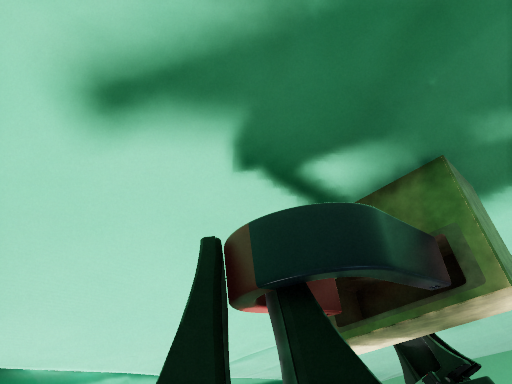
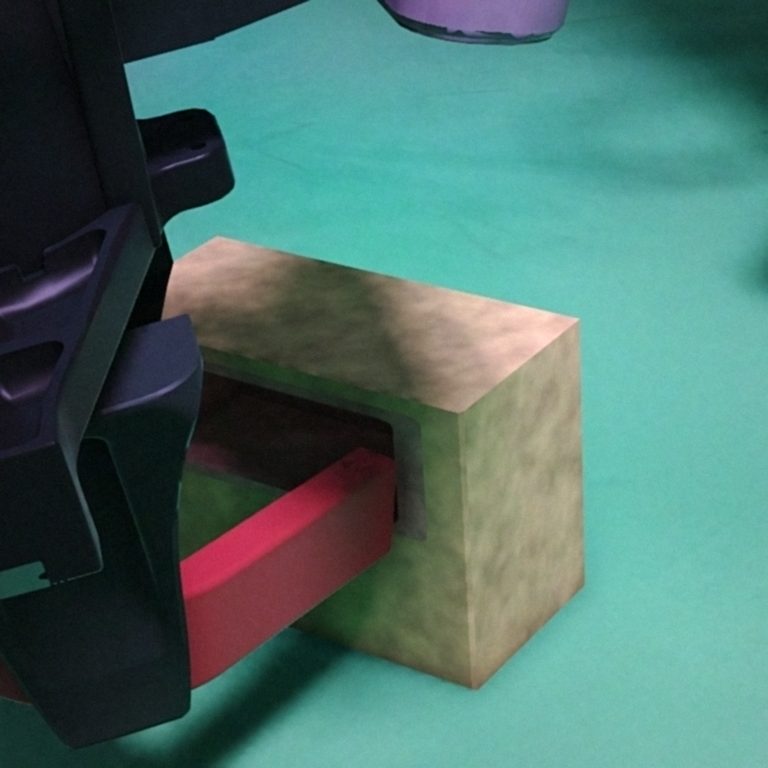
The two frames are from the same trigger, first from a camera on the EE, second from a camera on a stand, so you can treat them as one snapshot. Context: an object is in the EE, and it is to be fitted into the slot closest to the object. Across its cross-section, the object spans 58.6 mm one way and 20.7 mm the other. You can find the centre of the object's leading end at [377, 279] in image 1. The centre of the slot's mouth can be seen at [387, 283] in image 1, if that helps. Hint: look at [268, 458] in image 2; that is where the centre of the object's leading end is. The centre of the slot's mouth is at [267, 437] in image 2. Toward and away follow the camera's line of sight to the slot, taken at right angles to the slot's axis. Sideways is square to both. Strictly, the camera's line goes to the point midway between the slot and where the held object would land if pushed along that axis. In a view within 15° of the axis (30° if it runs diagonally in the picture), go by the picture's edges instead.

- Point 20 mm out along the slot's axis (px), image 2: [202, 483]

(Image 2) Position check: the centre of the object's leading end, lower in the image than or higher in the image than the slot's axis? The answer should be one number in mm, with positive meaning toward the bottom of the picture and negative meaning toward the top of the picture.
3
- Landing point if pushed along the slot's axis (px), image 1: [380, 280]
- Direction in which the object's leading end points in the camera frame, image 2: [0.56, -0.34, 0.76]
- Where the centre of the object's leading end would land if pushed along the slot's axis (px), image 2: [279, 450]

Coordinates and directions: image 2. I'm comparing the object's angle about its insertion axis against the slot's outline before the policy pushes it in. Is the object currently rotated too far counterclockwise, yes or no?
No.

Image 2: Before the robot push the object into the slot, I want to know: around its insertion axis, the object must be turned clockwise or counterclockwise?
Counterclockwise
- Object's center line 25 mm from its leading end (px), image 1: [348, 273]

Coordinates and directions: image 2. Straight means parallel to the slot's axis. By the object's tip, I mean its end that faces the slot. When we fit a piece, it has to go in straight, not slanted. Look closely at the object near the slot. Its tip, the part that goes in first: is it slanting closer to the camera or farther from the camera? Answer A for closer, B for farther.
B

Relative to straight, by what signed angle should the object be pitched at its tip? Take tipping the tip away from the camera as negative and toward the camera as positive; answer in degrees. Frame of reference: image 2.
+3°

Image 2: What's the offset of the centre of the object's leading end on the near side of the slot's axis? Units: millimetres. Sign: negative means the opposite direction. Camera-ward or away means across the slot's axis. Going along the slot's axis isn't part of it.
1

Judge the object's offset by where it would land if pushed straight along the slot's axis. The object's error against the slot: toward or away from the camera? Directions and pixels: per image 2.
Toward

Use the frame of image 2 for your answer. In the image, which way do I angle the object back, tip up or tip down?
Tip up

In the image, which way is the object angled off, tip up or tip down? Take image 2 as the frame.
Tip down
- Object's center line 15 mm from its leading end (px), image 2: [220, 487]
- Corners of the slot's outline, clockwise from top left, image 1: [326, 283], [443, 232], [468, 283], [337, 328]
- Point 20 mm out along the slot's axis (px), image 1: [365, 274]
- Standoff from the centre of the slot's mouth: 4 mm
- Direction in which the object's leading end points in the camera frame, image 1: [0.68, 0.26, 0.69]

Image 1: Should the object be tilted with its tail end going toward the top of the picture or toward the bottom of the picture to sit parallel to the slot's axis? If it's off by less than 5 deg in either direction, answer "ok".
ok

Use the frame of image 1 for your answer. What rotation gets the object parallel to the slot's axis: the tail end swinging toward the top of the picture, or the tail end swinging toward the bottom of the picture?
Up

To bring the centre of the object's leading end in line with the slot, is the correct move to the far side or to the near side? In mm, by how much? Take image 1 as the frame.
3 mm to the near side
